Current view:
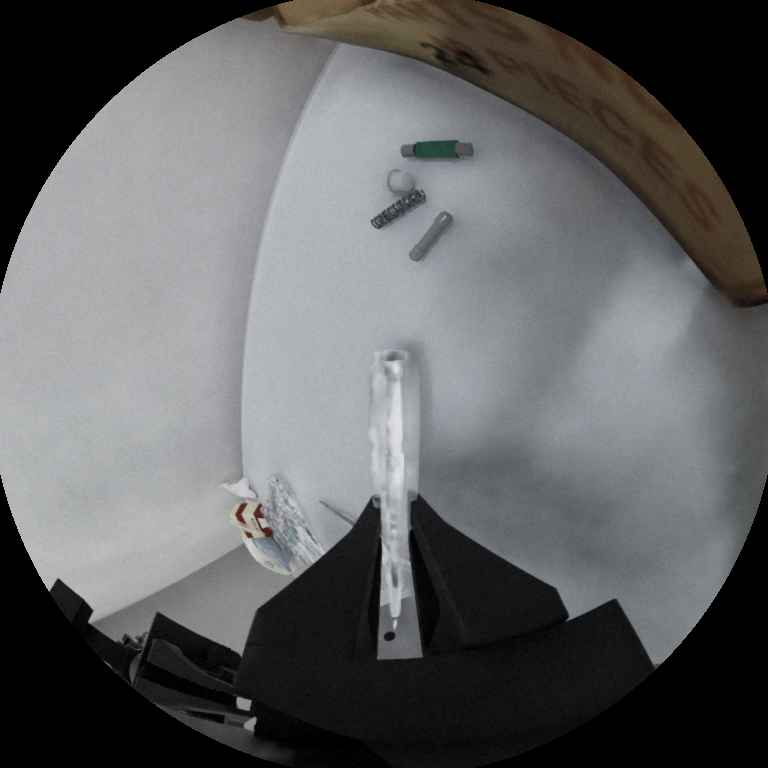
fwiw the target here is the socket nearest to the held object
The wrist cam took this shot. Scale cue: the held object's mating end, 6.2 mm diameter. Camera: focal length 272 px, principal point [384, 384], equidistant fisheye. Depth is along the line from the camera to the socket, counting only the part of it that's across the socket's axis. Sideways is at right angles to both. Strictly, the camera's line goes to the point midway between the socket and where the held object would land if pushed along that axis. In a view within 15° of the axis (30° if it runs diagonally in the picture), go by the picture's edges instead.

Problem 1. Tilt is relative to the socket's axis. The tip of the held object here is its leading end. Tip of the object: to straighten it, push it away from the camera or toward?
Toward
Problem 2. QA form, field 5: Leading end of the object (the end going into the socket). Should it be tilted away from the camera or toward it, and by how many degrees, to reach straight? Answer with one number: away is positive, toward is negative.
-11°
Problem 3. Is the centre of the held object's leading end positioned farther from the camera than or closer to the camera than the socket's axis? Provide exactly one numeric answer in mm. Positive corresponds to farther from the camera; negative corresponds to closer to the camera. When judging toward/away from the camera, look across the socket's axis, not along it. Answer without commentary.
-3.6
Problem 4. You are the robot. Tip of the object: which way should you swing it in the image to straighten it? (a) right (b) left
a
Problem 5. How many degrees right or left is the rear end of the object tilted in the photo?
17° right.
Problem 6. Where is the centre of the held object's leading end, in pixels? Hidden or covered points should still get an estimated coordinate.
[394, 627]
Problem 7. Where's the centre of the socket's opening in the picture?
[389, 636]
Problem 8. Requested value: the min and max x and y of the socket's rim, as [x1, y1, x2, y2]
[383, 631, 395, 641]
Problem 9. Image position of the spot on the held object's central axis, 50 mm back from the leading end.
[394, 574]
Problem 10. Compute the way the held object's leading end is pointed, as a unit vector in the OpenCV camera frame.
[0.02, 0.99, 0.14]
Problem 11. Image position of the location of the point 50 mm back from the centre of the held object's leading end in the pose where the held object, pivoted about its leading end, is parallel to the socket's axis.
[356, 576]
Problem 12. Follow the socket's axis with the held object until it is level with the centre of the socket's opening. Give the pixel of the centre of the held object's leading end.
[400, 635]
